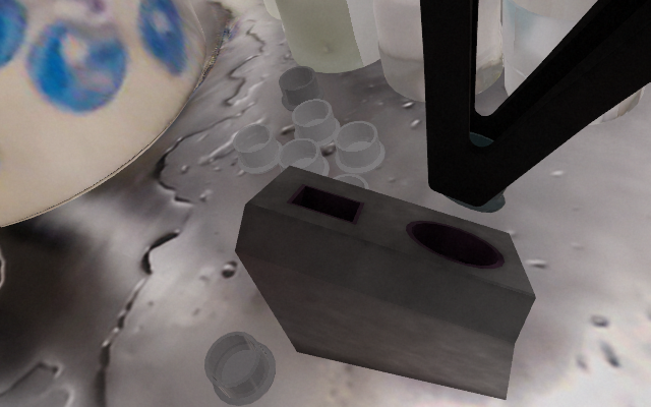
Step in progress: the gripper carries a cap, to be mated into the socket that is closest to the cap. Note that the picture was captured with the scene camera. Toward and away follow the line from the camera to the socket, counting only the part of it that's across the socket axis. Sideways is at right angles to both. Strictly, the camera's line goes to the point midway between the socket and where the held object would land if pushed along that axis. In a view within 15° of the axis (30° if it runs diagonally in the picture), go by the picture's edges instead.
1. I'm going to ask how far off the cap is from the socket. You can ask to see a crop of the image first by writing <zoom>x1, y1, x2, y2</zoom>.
<zoom>370, 120, 530, 280</zoom>
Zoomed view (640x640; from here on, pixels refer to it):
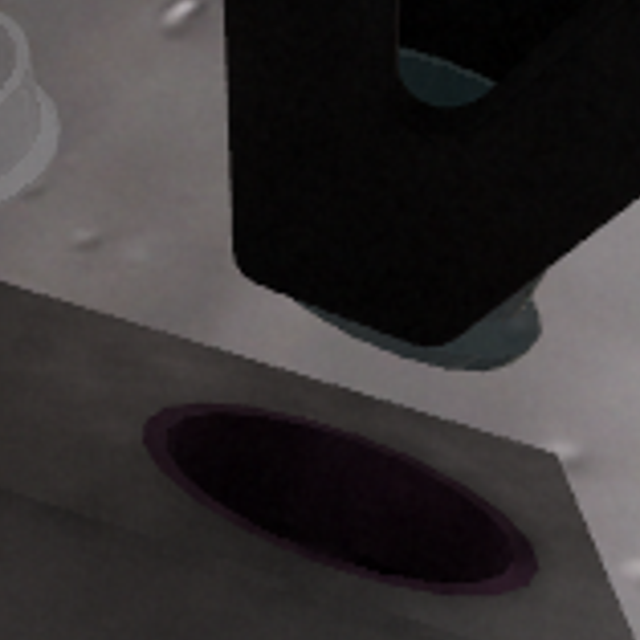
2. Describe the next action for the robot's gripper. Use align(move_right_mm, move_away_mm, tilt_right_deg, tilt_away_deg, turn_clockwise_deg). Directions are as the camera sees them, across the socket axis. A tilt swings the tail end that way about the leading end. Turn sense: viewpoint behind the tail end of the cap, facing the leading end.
align(2.6, -9.2, -8, 10, 0)
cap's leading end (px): (377, 275)
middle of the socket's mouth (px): (337, 492)
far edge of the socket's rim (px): (355, 440)
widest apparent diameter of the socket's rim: 370 px
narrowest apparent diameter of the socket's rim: 119 px
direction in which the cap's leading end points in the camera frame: [-0.32, 0.80, 0.51]
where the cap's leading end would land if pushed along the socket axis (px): (316, 439)
